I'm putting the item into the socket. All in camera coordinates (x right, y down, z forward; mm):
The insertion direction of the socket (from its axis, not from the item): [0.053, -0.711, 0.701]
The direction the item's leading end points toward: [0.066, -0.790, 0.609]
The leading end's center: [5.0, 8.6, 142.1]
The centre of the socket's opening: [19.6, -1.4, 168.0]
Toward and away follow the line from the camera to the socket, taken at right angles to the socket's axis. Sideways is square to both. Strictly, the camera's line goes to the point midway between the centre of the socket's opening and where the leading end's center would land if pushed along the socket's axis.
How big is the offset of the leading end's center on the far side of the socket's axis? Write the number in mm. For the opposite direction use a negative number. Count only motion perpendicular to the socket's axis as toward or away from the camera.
-12.2
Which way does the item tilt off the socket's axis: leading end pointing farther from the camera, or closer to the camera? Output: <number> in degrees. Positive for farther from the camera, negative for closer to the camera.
-6.9
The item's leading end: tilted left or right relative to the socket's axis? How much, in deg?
1.2° right
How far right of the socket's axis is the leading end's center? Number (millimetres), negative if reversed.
-12.5
